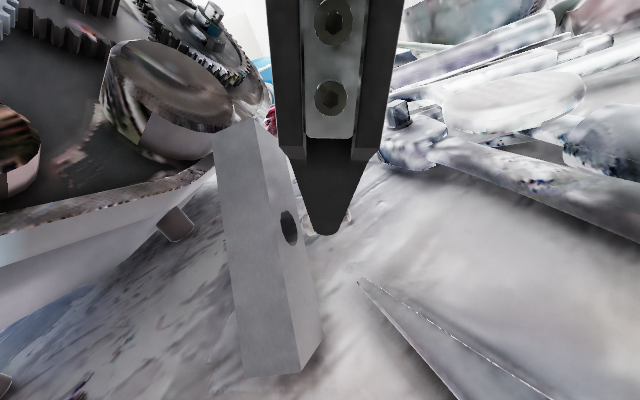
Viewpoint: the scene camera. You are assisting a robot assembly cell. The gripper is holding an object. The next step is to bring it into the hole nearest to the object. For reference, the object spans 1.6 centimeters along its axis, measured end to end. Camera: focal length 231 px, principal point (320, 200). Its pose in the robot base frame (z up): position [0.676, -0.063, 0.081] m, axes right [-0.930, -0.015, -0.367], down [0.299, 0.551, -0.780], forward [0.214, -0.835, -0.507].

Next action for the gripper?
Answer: It's lined up and straight, so push it straight in.

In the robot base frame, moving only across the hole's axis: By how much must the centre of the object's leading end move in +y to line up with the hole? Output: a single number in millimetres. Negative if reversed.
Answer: -2

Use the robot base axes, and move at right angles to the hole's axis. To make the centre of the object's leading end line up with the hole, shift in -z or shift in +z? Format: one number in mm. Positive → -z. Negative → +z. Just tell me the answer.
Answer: 0

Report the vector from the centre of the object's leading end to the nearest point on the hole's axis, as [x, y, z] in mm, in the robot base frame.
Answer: [-0.1, -1.7, -0.3]

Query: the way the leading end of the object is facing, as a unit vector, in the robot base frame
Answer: [1.00, -0.05, 0.00]

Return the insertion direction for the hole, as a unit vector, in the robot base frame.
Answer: [1.00, -0.04, 0.00]
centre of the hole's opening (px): (289, 227)
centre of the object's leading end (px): (304, 225)
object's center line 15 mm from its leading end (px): (347, 214)
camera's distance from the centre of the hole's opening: 8.2 cm
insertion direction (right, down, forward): [-0.93, 0.28, 0.24]

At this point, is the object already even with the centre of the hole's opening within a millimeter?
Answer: no
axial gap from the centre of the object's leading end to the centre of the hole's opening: 6 mm
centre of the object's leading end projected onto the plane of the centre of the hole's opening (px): (288, 230)
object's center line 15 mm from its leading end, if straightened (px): (347, 214)
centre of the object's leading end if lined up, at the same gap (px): (305, 223)
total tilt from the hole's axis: 1°
